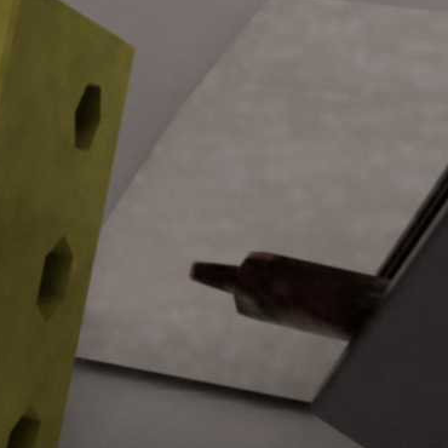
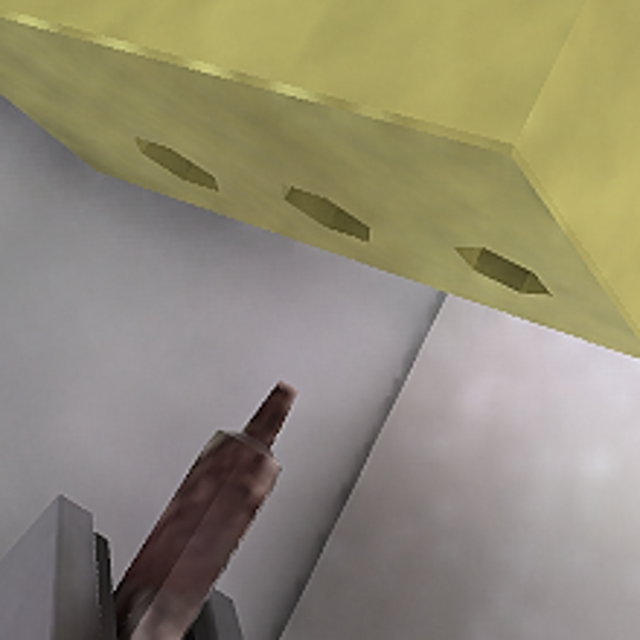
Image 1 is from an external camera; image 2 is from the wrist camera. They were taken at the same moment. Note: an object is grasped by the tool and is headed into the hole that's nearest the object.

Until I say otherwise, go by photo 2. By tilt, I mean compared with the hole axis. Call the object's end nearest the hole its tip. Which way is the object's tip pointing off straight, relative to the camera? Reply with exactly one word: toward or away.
away
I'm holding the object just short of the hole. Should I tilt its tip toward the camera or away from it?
Toward the camera.
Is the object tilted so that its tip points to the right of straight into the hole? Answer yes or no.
yes
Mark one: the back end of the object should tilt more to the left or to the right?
right
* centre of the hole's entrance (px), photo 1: (55, 278)
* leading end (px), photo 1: (192, 270)
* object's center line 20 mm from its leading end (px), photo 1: (343, 304)
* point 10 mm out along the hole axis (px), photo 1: (129, 292)
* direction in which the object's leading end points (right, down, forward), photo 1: [-0.96, -0.15, 0.25]
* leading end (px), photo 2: (289, 386)
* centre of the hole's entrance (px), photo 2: (326, 213)
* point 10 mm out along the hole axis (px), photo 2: (279, 301)
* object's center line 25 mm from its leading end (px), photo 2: (142, 626)
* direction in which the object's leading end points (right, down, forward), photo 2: [0.49, -0.80, 0.35]
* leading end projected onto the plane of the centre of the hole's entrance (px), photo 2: (367, 235)
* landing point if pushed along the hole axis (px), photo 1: (69, 248)
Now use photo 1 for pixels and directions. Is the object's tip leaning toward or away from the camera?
It's leaning away from the camera.
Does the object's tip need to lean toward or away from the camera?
It needs to lean toward the camera.
